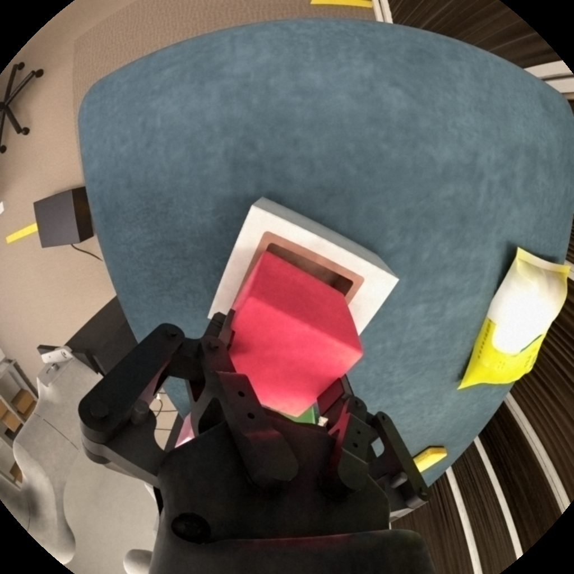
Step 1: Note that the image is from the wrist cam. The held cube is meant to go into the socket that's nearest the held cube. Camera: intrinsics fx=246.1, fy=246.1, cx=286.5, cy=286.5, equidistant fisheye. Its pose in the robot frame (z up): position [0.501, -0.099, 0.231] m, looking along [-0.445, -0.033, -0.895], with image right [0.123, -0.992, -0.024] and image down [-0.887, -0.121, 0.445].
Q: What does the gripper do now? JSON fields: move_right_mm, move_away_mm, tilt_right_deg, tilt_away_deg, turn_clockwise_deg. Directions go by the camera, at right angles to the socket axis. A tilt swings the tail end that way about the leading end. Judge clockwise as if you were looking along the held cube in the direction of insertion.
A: {"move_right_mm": 7.5, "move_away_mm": -5.0, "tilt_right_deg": 0, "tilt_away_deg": -1, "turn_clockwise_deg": -5}

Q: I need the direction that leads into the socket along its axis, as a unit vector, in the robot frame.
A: [0.00, 0.00, -1.00]

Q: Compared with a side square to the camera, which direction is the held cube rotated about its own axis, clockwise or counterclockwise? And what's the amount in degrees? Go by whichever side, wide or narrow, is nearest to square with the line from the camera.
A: clockwise, 26°

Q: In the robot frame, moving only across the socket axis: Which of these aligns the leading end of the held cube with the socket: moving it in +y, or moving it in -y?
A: -y

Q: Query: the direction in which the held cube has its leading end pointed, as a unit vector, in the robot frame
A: [0.01, 0.00, -1.00]

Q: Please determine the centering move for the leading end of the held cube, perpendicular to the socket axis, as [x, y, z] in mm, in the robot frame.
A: [5.7, -7.0, 0.0]

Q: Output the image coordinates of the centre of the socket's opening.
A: [292, 300]

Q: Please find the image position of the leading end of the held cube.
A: [283, 306]

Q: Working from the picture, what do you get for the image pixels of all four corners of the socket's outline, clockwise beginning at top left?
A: [270, 241], [354, 281], [310, 346], [235, 316]

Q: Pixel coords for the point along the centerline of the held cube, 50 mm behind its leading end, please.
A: [279, 348]

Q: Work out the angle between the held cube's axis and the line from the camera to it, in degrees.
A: 32°

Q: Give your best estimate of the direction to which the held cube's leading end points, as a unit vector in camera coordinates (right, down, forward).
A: [0.03, -0.45, 0.89]

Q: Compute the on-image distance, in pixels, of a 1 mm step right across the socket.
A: 1.3

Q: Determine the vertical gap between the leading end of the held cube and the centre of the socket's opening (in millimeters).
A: 2.3 mm

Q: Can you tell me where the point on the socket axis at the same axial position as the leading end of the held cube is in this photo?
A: [292, 301]

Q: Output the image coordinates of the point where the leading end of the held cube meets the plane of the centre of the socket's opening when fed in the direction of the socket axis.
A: [283, 305]

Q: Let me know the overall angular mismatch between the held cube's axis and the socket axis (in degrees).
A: 1°
